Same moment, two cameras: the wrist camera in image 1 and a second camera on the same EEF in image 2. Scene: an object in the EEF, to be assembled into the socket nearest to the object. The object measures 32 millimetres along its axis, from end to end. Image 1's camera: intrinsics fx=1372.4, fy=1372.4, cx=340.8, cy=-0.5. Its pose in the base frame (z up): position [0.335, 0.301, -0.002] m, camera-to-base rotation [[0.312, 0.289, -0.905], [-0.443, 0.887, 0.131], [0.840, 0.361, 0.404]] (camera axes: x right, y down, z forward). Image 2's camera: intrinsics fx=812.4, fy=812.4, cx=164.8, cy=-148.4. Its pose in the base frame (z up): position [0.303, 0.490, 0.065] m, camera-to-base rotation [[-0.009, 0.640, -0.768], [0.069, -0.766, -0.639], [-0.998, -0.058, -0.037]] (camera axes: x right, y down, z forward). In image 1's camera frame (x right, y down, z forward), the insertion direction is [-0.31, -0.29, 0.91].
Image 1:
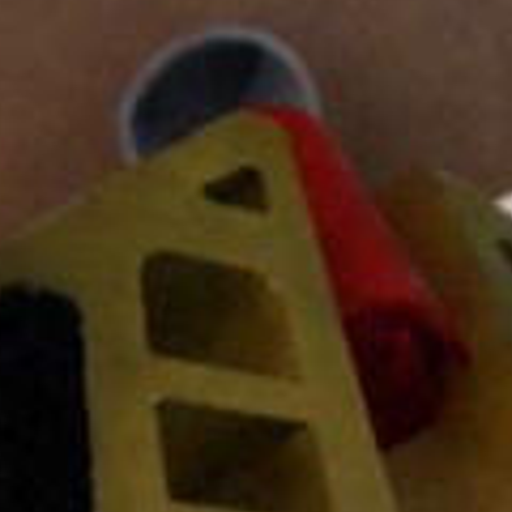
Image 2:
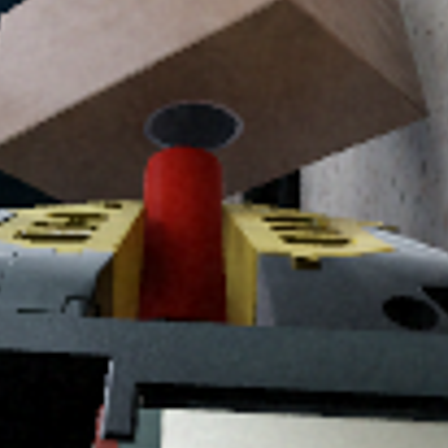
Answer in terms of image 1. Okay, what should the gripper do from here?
Swing the object's back end 5 deg up in the image, pivoting on its leading end. Shift the object 1 mm left and 2 mm up in the image. Then slide it straight in.
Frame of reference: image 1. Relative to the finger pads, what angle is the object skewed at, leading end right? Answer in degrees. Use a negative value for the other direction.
1
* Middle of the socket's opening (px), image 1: (221, 121)
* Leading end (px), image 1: (260, 175)
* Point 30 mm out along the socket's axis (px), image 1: (306, 256)
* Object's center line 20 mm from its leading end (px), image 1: (319, 293)
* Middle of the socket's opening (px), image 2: (193, 127)
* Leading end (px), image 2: (184, 169)
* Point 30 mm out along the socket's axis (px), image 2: (196, 274)
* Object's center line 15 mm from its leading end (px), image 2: (183, 241)
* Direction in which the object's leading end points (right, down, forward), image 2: [0.04, -0.57, 0.82]
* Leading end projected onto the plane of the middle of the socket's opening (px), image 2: (184, 124)
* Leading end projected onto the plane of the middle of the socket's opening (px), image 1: (235, 136)
